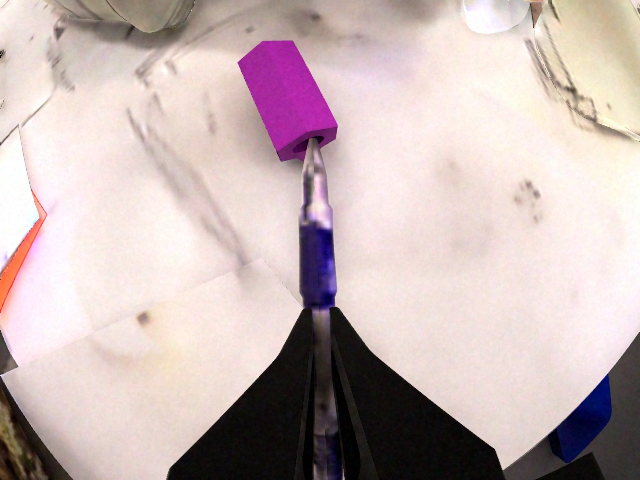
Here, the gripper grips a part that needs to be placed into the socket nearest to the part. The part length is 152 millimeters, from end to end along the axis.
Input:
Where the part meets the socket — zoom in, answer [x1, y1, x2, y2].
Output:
[240, 80, 400, 240]
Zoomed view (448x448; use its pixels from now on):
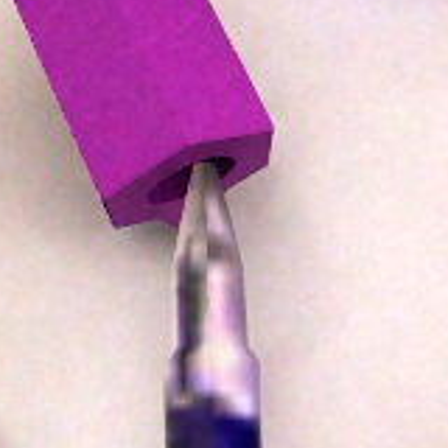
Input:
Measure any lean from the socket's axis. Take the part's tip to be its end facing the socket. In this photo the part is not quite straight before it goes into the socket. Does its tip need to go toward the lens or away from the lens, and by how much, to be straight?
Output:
Toward the lens, 3°
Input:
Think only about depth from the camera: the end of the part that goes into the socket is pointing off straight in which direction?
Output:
Away from the camera
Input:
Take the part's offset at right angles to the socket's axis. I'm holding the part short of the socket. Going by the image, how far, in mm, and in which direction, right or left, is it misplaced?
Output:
2.5 mm, right
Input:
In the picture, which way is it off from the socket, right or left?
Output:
right
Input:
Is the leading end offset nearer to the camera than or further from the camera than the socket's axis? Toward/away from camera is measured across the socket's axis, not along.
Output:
nearer
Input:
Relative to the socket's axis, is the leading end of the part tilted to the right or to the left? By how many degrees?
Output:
21° right
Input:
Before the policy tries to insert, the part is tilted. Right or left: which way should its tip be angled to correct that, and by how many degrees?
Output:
Left, 21 degrees
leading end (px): [204, 165]
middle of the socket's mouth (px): [191, 181]
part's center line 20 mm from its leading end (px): [210, 314]
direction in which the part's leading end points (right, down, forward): [-0.04, -1.00, 0.03]
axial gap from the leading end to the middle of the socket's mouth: 0.8 mm
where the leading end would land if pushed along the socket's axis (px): [201, 160]
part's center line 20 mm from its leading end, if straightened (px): [268, 301]
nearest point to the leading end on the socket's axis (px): [193, 186]
